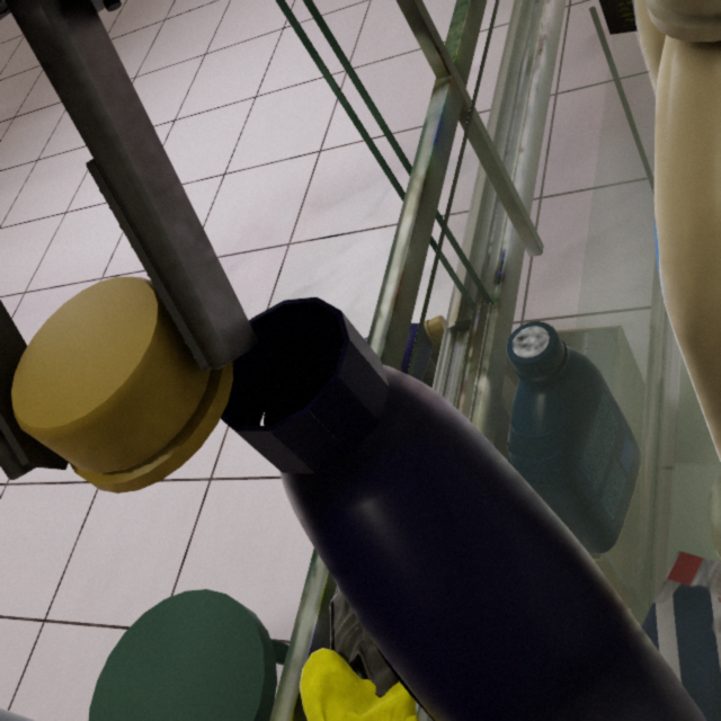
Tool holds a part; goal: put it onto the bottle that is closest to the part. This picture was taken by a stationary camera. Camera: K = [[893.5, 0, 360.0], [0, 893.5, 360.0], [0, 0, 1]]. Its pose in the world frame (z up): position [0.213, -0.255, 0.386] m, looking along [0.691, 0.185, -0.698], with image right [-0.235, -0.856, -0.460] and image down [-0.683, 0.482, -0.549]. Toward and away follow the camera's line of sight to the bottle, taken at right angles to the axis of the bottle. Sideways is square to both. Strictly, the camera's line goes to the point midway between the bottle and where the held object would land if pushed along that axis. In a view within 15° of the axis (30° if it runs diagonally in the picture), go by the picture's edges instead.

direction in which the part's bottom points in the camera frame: [0.46, 0.55, 0.70]
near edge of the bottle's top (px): (321, 397)
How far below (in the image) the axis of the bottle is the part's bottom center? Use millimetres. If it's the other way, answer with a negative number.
28.2
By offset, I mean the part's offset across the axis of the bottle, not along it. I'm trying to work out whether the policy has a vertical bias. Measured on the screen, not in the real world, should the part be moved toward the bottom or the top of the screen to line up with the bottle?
Top
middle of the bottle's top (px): (277, 361)
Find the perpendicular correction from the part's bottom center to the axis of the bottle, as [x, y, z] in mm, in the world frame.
[4.0, -29.3, 0.0]
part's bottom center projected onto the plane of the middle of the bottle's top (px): (181, 429)
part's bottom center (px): (152, 406)
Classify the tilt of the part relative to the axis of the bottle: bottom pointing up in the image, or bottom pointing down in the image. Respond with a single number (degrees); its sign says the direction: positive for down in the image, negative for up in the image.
0.0
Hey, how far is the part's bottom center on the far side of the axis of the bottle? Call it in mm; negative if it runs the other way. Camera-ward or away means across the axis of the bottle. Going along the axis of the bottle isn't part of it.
8.9
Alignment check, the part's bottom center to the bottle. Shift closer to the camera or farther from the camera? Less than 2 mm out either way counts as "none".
closer
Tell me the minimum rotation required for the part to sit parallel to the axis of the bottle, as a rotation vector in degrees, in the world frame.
[0, 0, 0]
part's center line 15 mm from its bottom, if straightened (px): (111, 372)
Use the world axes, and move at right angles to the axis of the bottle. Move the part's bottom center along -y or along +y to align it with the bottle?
-y
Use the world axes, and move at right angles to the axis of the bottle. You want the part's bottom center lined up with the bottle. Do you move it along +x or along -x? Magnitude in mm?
4.0 mm +x
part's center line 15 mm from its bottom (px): (111, 372)
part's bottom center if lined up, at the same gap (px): (252, 335)
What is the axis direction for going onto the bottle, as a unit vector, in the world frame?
[0.00, 0.00, -1.00]
